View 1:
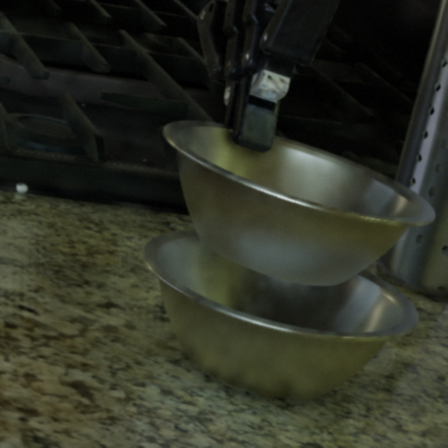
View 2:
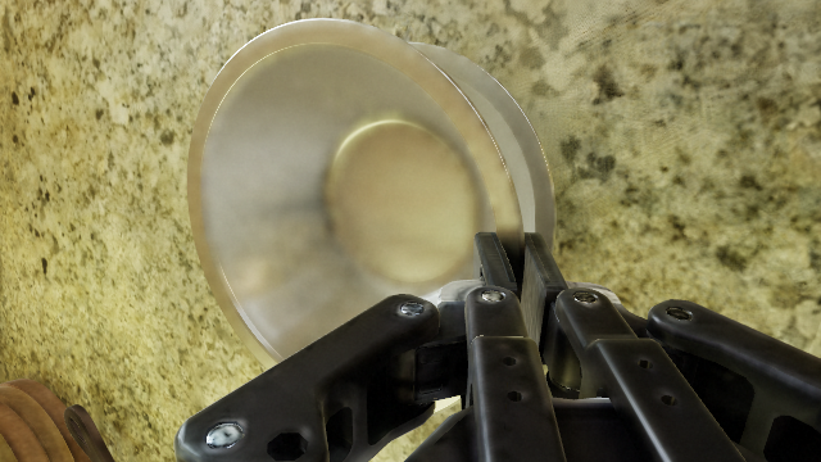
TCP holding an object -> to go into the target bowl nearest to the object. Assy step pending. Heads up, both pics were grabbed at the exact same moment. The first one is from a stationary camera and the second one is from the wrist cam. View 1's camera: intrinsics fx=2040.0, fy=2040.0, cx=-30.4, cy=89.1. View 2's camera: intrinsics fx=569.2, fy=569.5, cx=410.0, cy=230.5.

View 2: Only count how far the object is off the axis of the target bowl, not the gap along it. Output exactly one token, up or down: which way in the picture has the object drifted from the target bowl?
up
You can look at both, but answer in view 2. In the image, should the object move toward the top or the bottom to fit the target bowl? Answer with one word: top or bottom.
bottom
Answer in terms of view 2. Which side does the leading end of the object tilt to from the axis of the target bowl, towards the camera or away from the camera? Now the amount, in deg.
towards, 1.1°
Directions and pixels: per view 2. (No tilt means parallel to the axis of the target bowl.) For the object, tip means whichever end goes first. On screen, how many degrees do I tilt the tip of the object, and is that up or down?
4.9°, down
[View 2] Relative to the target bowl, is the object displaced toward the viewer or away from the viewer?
Toward the viewer
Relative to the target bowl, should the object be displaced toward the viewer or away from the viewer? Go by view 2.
Away from the viewer
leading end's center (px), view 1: [269, 258]
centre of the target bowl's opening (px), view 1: [279, 280]
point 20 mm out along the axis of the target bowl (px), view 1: [289, 243]
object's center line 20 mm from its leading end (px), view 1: [281, 221]
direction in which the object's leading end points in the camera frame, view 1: [-0.27, 0.94, 0.21]
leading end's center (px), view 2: [399, 206]
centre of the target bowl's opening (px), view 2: [394, 211]
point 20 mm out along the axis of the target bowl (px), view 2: [367, 218]
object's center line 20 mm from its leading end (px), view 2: [372, 217]
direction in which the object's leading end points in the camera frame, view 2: [0.51, -0.25, 0.82]
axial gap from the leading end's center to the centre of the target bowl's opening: 8.5 mm
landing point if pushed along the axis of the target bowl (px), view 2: [410, 203]
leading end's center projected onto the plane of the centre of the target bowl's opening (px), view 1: [265, 274]
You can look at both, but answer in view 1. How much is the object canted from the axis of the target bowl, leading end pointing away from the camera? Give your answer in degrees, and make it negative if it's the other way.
-2.9
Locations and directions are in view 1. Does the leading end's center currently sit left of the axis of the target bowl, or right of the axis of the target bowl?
left
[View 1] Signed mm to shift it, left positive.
-7.7 mm
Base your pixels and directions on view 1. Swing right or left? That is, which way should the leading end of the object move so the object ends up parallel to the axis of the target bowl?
right
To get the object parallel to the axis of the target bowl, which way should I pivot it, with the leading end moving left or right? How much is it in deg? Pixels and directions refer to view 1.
right, 4.1°
